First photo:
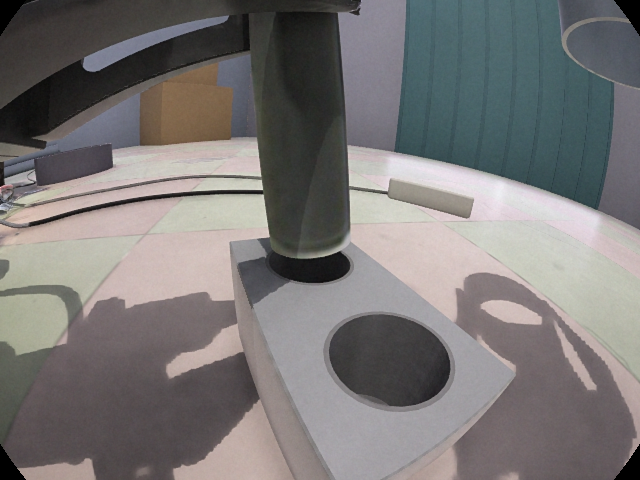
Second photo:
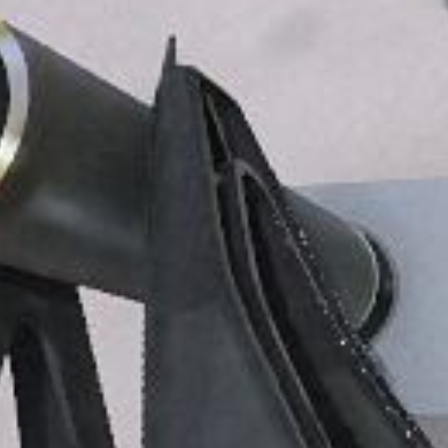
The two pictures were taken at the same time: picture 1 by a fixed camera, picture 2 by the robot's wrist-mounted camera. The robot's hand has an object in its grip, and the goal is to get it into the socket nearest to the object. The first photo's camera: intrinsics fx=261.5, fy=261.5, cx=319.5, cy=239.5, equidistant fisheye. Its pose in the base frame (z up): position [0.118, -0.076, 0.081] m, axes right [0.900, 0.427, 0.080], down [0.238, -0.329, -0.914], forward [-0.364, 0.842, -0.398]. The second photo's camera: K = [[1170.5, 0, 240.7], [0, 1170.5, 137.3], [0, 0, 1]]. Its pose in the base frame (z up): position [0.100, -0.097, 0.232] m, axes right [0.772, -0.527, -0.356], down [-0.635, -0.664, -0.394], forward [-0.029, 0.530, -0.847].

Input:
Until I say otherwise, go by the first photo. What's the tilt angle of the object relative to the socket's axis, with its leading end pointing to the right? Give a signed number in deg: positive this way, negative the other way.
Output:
8.4

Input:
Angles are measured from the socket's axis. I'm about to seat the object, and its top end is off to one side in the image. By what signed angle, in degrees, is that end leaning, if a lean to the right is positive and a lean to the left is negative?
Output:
-8.4°
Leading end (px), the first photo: (310, 240)
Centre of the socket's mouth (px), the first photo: (309, 260)
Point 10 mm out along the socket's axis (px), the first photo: (312, 229)
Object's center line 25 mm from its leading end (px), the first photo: (303, 151)
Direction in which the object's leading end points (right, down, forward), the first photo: [0.07, 0.92, 0.40]
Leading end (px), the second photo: (313, 281)
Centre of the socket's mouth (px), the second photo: (325, 291)
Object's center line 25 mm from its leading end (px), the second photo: (251, 254)
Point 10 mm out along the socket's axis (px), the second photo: (307, 274)
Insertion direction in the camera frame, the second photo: [0.36, 0.39, 0.85]
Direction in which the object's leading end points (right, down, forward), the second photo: [0.42, 0.26, 0.87]
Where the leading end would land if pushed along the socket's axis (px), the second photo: (324, 292)
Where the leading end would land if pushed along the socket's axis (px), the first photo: (309, 260)
